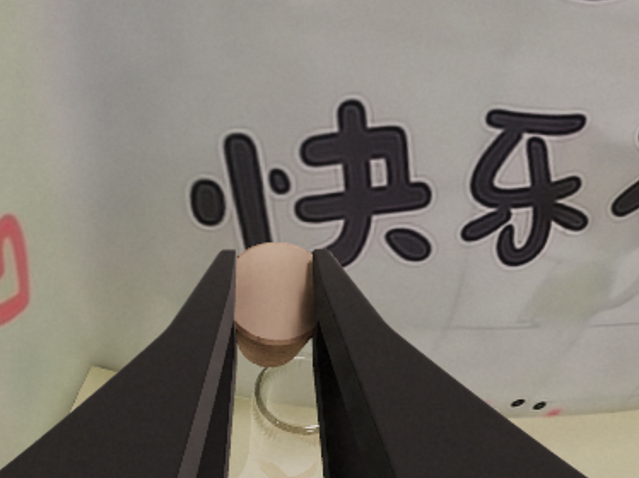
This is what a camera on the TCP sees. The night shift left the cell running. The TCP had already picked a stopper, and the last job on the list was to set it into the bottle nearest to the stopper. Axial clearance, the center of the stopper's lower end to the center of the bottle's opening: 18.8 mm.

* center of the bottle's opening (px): (305, 389)
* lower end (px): (269, 337)
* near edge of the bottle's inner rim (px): (301, 423)
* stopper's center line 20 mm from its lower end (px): (273, 312)
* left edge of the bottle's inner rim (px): (265, 384)
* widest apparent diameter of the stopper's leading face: 67 px
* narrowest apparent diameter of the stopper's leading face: 61 px
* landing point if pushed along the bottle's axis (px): (266, 374)
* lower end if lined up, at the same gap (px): (312, 352)
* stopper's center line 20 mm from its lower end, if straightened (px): (273, 287)
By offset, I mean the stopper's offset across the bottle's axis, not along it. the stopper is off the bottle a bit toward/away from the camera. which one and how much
away, 3.3 mm
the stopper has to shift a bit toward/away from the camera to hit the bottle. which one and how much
toward, 3.3 mm
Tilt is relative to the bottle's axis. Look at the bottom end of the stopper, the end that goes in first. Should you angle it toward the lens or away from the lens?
toward
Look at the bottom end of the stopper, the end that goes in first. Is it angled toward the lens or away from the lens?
away
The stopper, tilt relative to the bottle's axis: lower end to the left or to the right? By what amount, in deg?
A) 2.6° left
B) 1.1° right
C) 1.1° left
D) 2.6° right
A
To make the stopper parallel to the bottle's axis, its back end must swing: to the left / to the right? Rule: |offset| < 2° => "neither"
left
